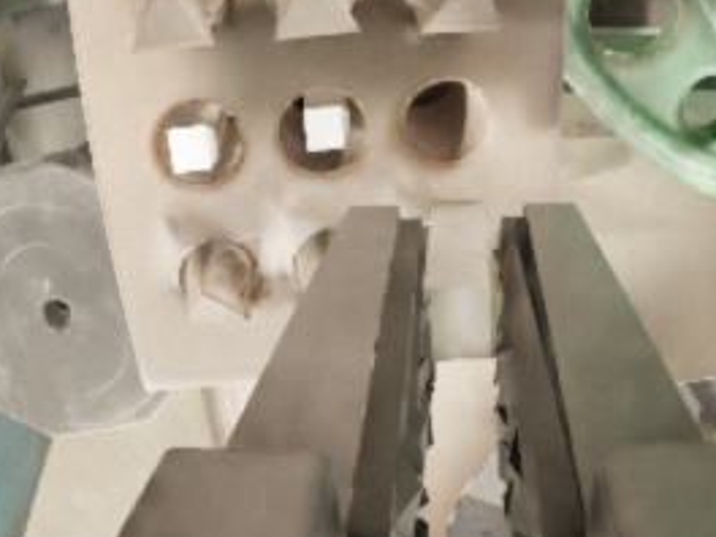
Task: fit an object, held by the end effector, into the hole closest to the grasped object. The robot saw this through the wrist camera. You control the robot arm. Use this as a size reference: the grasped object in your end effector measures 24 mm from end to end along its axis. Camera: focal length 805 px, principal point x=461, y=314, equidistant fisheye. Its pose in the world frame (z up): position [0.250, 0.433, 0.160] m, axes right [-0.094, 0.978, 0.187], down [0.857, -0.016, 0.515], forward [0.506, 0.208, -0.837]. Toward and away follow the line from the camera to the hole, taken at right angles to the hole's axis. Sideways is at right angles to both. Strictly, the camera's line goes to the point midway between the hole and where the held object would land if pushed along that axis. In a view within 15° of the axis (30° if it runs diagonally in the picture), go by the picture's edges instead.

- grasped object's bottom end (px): x=462, y=227
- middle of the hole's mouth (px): x=447, y=123
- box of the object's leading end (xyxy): [432, 199, 491, 255]
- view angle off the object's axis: 18°
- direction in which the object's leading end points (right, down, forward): [0.00, -0.41, 0.91]
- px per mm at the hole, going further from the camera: 6.9
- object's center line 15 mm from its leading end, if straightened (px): x=494, y=300
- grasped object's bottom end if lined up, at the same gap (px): x=497, y=210
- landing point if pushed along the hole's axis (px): x=421, y=137
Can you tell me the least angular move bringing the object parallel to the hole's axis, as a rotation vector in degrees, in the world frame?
[-11, 6, 0]
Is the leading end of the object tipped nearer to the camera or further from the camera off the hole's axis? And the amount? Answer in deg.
further, 11°
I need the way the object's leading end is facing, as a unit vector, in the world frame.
[0.11, 0.19, -0.97]
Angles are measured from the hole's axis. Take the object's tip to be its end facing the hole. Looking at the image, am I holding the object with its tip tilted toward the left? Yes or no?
No
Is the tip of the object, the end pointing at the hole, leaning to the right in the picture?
Yes
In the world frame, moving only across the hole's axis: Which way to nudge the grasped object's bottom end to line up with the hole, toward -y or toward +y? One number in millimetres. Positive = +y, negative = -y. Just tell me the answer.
3
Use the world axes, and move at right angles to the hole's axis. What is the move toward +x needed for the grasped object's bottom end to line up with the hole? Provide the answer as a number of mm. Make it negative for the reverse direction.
-2
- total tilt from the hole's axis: 13°
